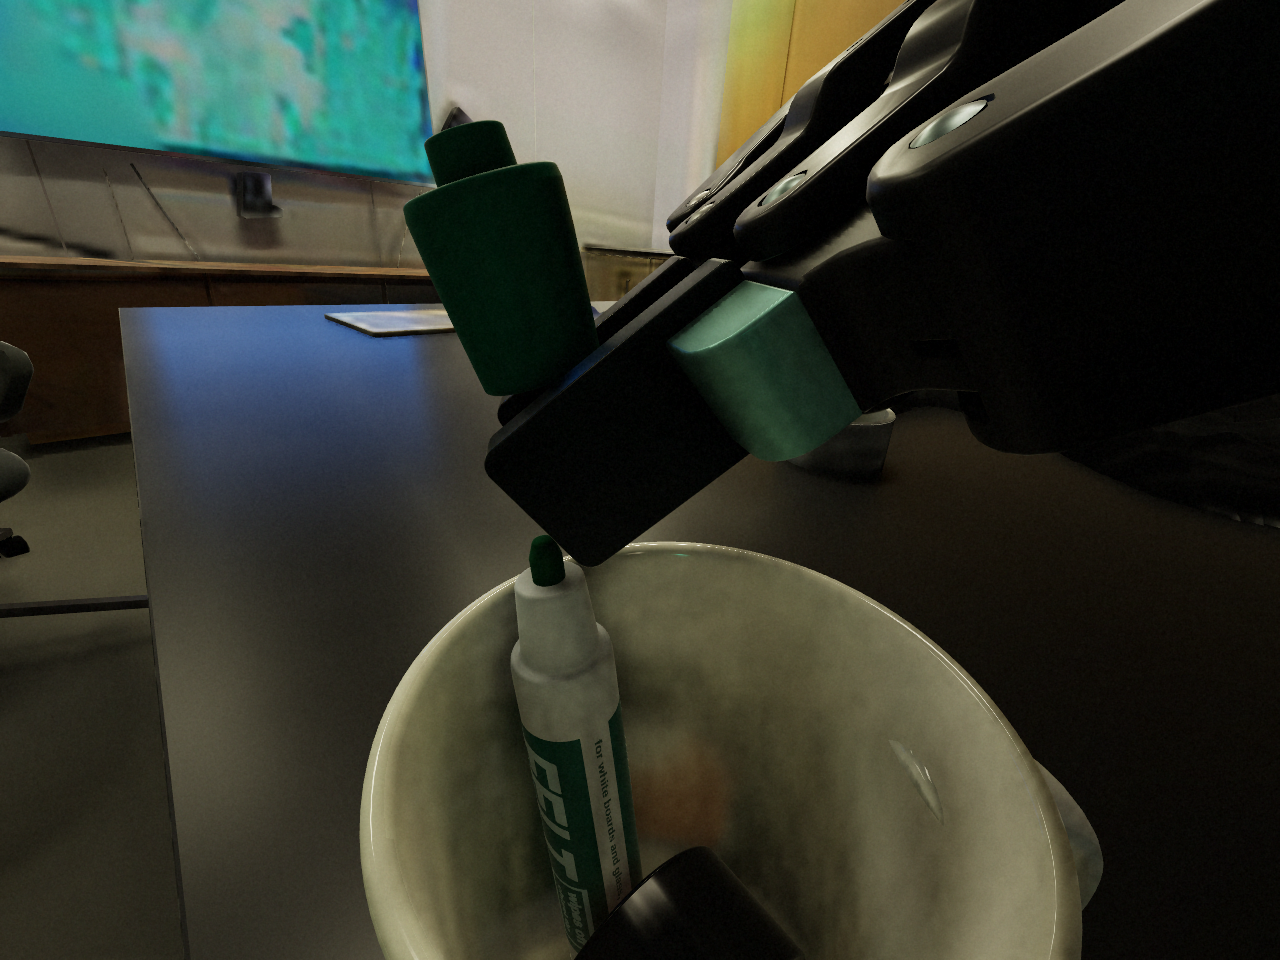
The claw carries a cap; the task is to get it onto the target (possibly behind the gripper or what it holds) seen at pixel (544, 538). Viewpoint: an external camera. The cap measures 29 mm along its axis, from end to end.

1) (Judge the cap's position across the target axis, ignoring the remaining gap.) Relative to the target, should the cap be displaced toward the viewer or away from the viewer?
Toward the viewer
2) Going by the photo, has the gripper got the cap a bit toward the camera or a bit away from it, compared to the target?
A bit away from the camera, 1.8 mm.
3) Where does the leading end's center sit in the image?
(544, 372)
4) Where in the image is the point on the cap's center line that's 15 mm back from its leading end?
(502, 259)
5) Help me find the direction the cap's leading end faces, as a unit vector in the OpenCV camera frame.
[0.27, 0.86, 0.44]
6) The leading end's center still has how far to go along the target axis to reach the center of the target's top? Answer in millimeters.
25.2 mm
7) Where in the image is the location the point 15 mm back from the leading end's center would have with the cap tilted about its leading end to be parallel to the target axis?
(543, 254)
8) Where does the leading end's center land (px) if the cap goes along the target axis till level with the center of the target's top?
(545, 532)
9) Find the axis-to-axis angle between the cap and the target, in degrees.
20
